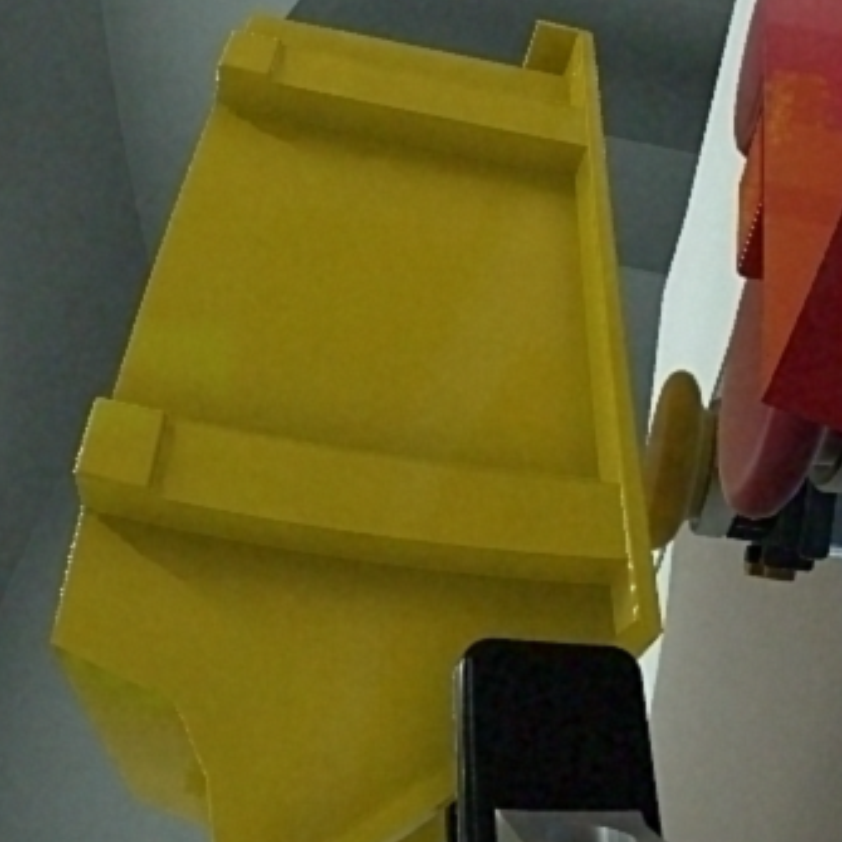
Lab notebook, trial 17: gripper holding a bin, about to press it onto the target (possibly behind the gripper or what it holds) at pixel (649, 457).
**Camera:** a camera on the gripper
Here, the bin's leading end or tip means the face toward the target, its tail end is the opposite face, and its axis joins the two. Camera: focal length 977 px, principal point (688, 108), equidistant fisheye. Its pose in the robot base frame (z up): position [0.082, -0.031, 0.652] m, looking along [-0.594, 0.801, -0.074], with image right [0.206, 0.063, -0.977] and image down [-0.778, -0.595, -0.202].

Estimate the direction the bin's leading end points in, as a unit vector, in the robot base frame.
[-0.15, 0.19, -0.97]
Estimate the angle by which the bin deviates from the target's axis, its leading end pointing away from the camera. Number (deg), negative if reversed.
13
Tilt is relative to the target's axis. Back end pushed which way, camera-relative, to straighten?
Away from the camera.
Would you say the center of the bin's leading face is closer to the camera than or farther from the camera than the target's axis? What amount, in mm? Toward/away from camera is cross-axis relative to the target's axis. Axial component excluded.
Unclear from this view: somewhere between 5.0 mm closer and 18.0 mm farther. I'd look again from closer, or from another side.
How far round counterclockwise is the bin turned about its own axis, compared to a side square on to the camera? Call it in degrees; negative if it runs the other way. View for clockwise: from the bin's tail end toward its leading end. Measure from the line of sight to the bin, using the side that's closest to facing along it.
35
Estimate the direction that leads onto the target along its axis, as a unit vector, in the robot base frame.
[0.00, 0.00, -1.00]
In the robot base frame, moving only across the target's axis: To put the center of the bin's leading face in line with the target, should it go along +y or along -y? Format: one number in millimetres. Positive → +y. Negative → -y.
-0.7
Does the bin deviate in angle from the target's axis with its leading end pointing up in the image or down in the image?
up
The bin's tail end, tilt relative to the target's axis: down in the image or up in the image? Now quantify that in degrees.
down, 4°
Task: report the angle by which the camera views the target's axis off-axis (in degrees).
84°
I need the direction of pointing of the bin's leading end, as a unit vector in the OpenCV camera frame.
[0.93, 0.20, 0.31]
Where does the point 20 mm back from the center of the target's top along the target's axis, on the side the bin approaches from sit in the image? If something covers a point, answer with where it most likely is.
(557, 440)
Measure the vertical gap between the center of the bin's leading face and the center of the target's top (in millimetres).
24.3 mm
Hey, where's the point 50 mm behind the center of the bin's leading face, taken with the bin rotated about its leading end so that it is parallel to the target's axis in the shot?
(313, 375)
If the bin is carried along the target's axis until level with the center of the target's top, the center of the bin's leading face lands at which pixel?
(652, 448)
